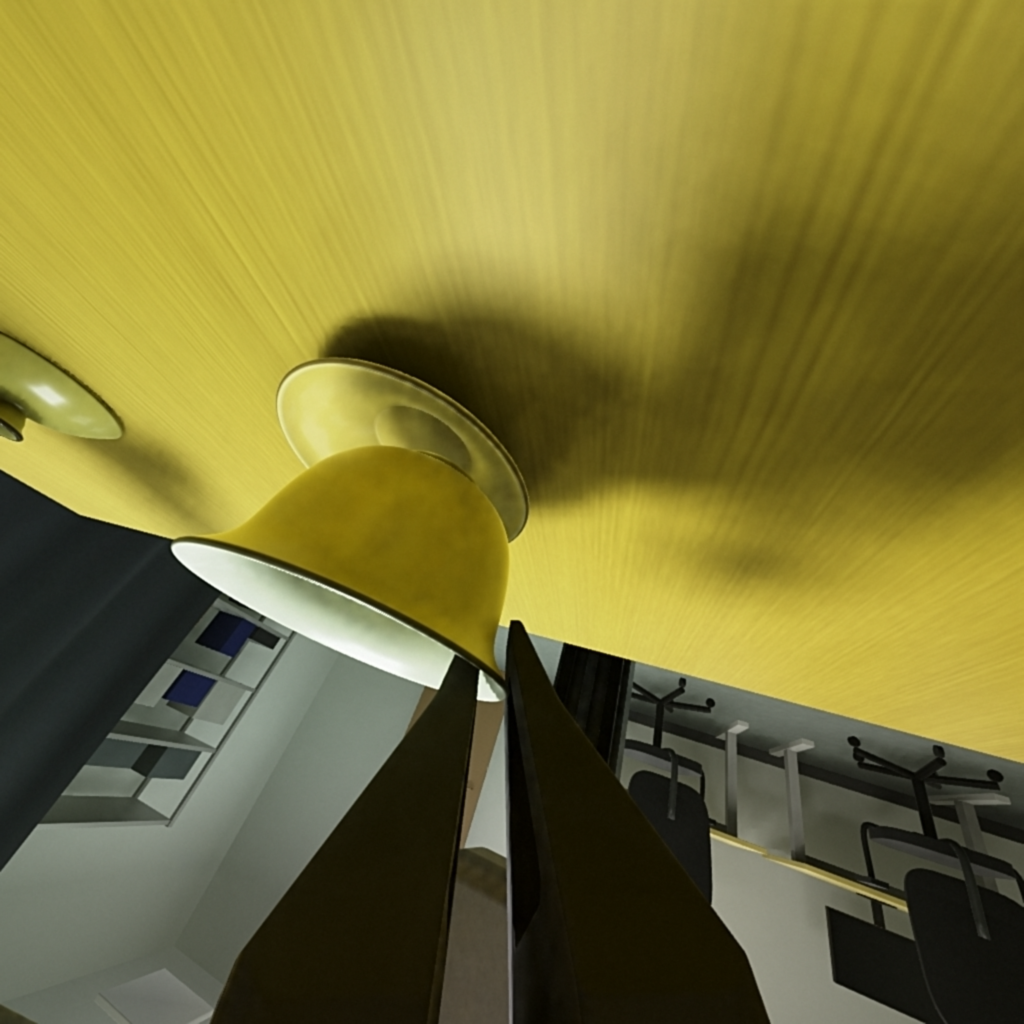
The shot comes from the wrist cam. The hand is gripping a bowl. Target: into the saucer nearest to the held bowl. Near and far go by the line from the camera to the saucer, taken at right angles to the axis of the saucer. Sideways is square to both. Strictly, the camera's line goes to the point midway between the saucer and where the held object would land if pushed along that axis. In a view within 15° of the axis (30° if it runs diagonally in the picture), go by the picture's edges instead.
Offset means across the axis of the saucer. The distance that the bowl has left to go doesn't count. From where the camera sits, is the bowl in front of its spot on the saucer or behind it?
in front
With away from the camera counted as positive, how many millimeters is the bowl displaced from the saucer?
-11 mm
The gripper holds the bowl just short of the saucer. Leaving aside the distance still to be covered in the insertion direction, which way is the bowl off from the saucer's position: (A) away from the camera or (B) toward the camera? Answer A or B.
B
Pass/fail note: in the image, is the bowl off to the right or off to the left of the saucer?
Off to the right
